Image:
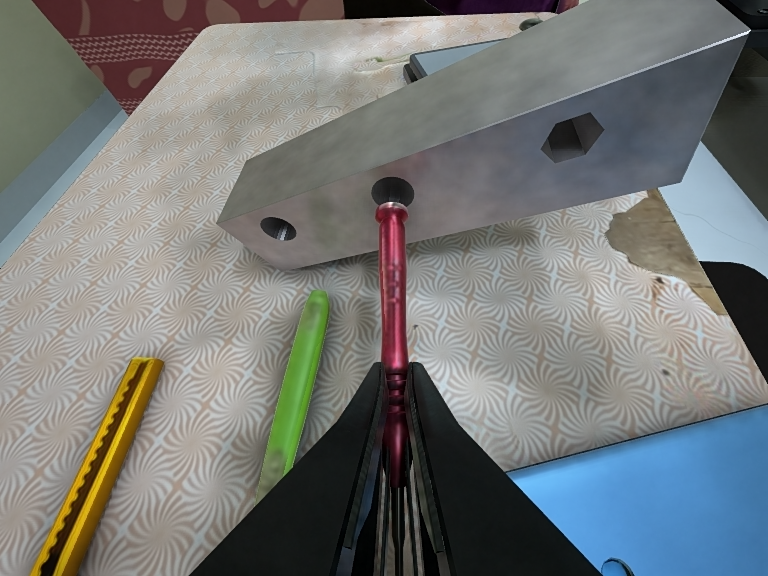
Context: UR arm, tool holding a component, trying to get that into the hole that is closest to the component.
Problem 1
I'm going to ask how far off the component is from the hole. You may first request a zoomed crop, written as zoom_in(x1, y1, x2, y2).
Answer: zoom_in(280, 120, 450, 290)
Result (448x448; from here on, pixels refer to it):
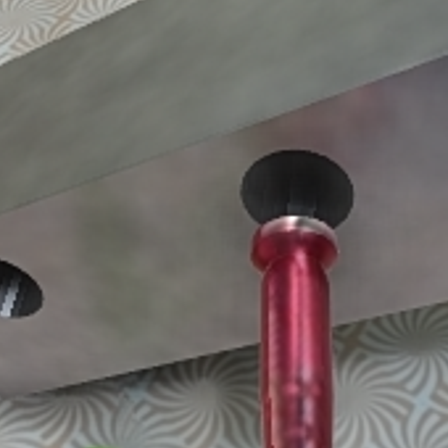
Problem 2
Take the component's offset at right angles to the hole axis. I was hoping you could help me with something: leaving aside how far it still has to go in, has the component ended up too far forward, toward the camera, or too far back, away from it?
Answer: back
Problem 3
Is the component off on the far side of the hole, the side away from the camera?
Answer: Yes
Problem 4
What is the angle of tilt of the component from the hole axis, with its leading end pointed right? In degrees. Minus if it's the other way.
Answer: -6
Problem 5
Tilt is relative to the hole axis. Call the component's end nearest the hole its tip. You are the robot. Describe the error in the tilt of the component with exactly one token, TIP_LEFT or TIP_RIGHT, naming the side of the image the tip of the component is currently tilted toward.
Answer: TIP_LEFT
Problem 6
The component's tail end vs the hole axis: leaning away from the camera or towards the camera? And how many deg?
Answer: away, 6 deg
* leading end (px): (293, 239)
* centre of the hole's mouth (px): (297, 196)
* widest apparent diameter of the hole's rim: 114 px
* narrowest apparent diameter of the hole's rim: 88 px
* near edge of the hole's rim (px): (301, 149)
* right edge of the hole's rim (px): (353, 202)
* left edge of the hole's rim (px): (240, 190)
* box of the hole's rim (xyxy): [240, 149, 354, 237]
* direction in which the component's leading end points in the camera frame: [-0.01, -0.92, 0.40]
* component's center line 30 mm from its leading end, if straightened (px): (277, 400)
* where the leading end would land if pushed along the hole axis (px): (297, 206)
